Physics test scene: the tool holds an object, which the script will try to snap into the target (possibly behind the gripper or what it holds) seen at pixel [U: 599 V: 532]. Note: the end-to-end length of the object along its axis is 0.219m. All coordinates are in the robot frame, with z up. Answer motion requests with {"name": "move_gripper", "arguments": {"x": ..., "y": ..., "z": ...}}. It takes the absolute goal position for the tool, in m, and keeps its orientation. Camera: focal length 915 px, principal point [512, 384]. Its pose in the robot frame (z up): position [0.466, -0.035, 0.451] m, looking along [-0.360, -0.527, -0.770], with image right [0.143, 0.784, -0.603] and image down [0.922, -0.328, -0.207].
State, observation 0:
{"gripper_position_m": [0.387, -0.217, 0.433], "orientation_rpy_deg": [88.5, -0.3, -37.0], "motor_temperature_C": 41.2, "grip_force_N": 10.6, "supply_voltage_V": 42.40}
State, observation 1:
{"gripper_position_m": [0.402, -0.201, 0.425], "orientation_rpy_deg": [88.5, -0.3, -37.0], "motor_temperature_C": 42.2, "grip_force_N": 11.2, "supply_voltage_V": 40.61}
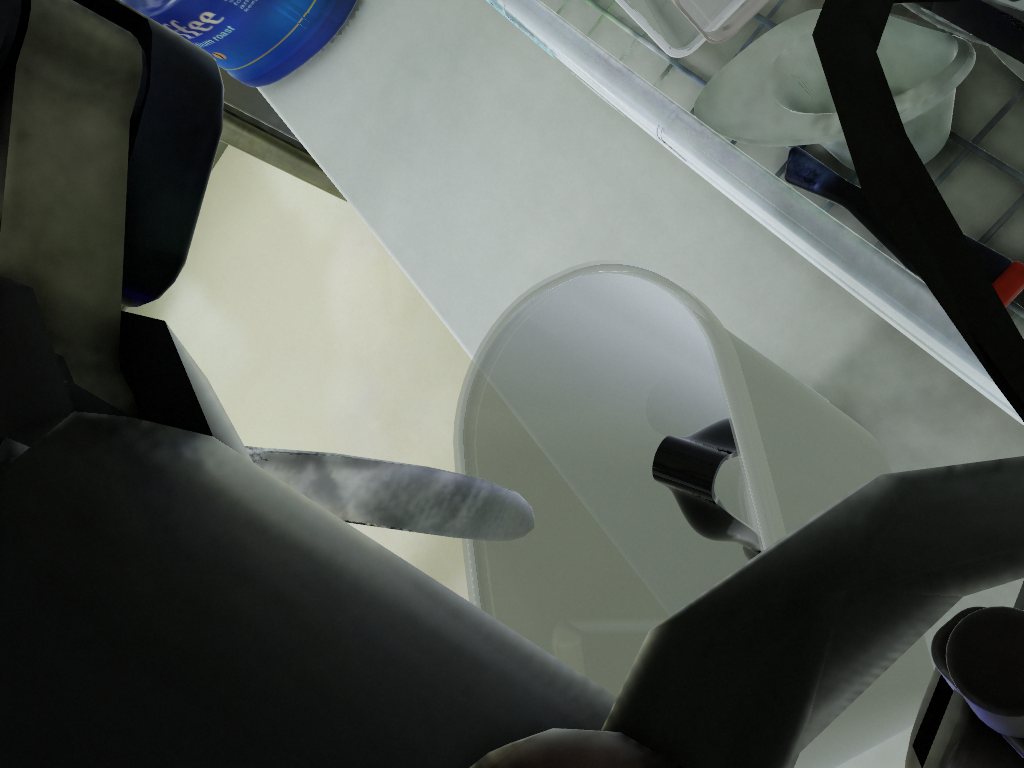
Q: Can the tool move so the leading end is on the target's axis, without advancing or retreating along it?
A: {"name": "move_gripper", "arguments": {"x": 0.409, "y": -0.180, "z": 0.425}}
